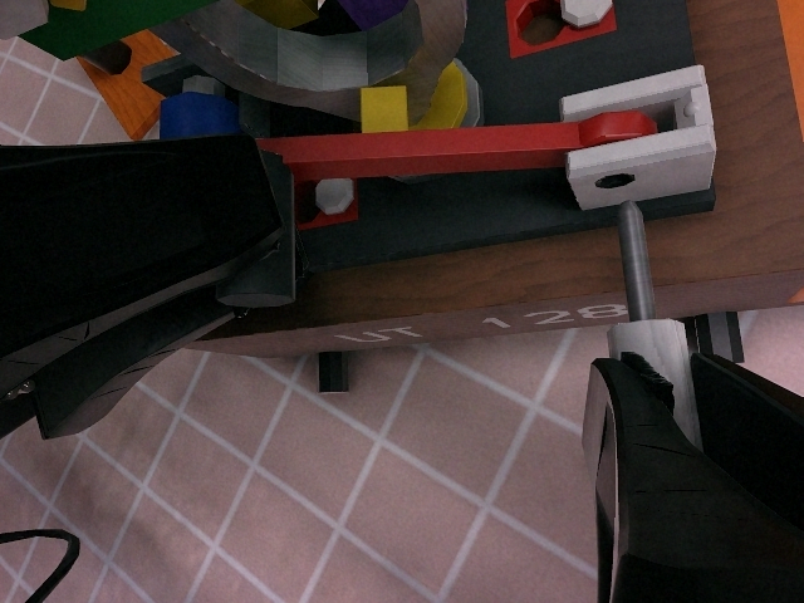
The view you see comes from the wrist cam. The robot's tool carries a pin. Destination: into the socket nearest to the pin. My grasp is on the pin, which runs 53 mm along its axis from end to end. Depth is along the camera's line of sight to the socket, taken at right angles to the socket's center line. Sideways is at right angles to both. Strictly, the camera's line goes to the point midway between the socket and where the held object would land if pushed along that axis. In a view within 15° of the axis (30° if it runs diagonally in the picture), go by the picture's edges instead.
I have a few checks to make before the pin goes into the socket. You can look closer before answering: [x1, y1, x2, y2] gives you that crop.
[510, 110, 760, 360]
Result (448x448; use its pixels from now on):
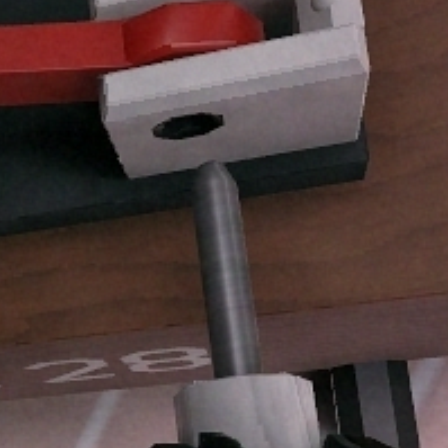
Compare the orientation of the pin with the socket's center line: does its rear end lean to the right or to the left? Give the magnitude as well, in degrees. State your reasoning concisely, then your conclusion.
Leading end at [210, 164]
30 mm back along its center line: [245, 422]
If it were straight, that would be at [242, 425]
The difference has a component of 3.0 px to the right
At about 9.92 px/mm, that's 3.0 / 9.92 = 0.3 mm
Its rear end leans asin(0.3 / 30) = 1° that way, so its leading end points to the left
Answer: right, 1°
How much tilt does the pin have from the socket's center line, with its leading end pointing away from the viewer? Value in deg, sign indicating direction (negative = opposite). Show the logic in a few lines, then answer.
If it were straight, the pin would be seen about 72° from end-on
It's seen about 68° from end-on
Its rear end leans 72 - 68 = 4° toward the viewer, so its leading end points away from the viewer
Answer: 4
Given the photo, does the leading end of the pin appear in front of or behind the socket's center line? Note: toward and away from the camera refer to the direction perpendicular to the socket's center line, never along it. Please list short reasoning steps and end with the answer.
Leading end at [210, 164], socket at [187, 126]
Gap along the axis ≈ 6.0 mm
Pushed straight in, it lands at [203, 114]
Its miss has a component of 8.3 px toward the viewer
Scale that way ≈ 2.97 px/mm
Offset = 8.3 / 2.97 = 2.8 mm
Answer: in front
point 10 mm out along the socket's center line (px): [197, 207]
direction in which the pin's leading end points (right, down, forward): [-0.03, -0.97, 0.26]
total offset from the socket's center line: 3.4 mm
